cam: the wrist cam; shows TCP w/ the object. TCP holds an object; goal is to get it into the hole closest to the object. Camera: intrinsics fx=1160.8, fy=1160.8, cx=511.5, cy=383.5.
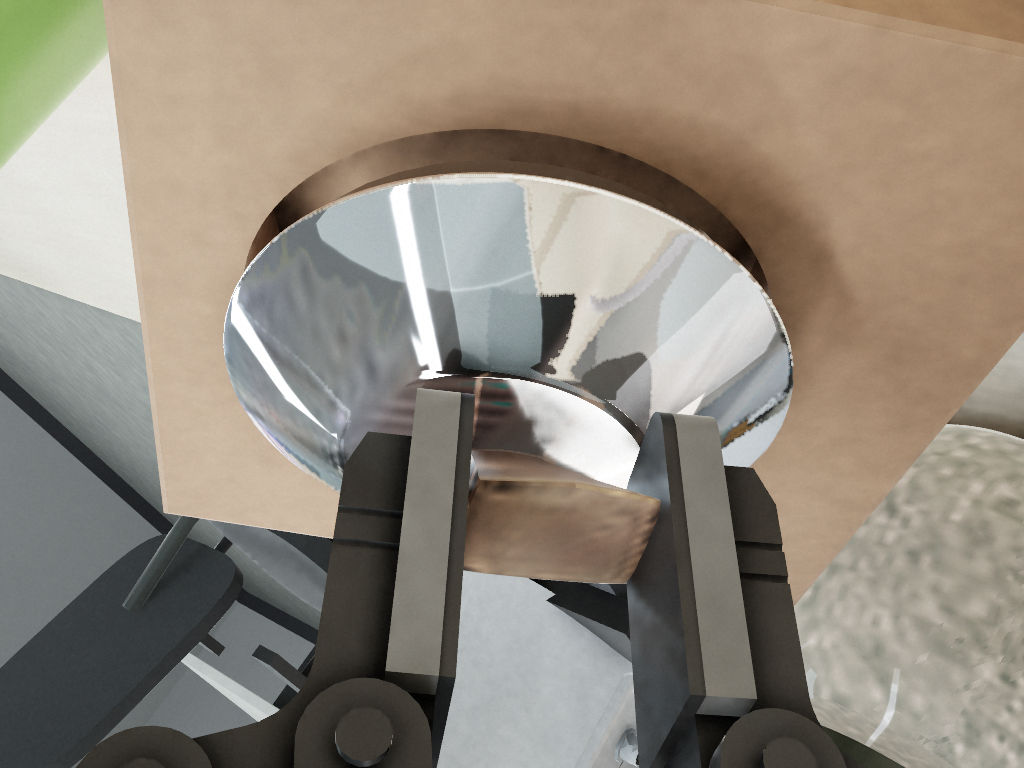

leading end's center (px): (509, 350)
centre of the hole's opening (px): (505, 334)
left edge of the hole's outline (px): (244, 308)
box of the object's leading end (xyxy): [263, 159, 760, 487]
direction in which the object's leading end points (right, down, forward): [0.07, -0.78, 0.62]
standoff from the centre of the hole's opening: 10 mm
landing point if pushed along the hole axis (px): (514, 297)
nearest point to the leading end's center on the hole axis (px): (500, 386)
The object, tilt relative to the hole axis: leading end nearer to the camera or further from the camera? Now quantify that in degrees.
1.1° further
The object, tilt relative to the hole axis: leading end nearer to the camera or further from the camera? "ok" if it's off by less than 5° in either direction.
ok
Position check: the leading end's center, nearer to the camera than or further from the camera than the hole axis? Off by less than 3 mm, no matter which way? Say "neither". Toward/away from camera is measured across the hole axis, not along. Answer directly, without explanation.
nearer
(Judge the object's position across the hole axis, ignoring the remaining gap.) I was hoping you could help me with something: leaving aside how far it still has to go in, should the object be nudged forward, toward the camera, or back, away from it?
back
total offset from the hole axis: 9 mm
